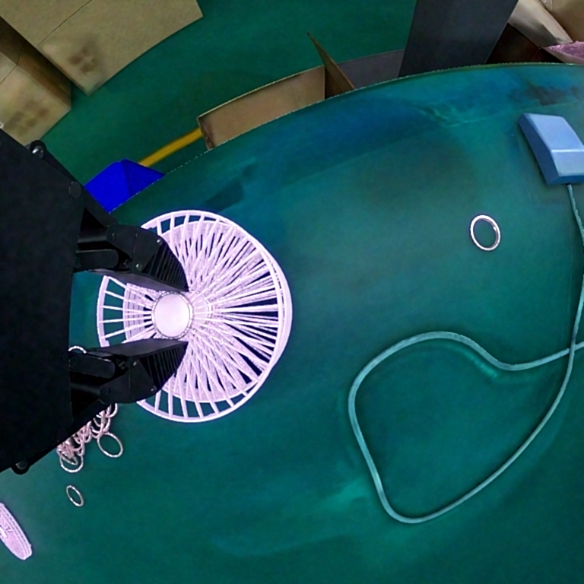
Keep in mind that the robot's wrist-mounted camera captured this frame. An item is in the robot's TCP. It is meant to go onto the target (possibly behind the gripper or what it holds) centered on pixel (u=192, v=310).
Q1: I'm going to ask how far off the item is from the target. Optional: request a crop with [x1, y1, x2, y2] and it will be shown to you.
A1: [100, 170, 360, 430]
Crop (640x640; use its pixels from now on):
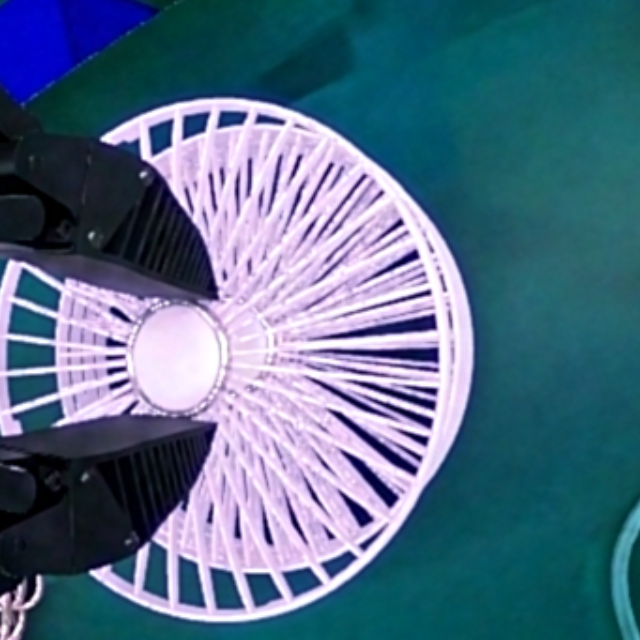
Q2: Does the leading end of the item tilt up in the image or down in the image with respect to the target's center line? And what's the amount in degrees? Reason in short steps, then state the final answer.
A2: Leading end at [195, 359]
10 mm back along its center line: [177, 358]
If it were straight, that would be at [178, 358]
The difference has a component of 0.4 px up in the image
At about 3.88 px/mm, that's 0.4 / 3.88 = 0.1 mm
Its rear end leans asin(0.1 / 10) = 1° that way, so its leading end points down in the image
Answer: Down, 1°
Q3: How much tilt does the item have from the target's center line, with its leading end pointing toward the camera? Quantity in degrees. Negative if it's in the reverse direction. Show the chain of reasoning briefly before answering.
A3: Leading end at [195, 359]
10 mm back along its center line: [177, 358]
If it were straight, that would be at [178, 358]
The difference has a component of 0.2 px away from the camera
At about 3.29 px/mm, that's 0.2 / 3.29 = 0.1 mm
Its rear end leans asin(0.1 / 10) = 1° that way, so its leading end points toward the camera
Answer: 1
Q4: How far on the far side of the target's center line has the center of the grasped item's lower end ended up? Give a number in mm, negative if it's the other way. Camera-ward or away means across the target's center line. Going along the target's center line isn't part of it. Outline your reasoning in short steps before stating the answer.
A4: Leading end at [195, 359], target at [226, 346]
Gap along the axis ≈ 22.9 mm
Pushed straight on, it lands at [231, 359]
Its miss has a component of 5.1 px toward the camera
Scale that way ≈ 2.96 px/mm
Offset = 5.1 / 2.96 = 1.7 mm
Answer: -1.7
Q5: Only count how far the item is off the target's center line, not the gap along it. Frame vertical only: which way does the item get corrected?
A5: Toward the top
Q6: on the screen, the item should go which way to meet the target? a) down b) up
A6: b
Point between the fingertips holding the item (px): [174, 358]
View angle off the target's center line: 26°
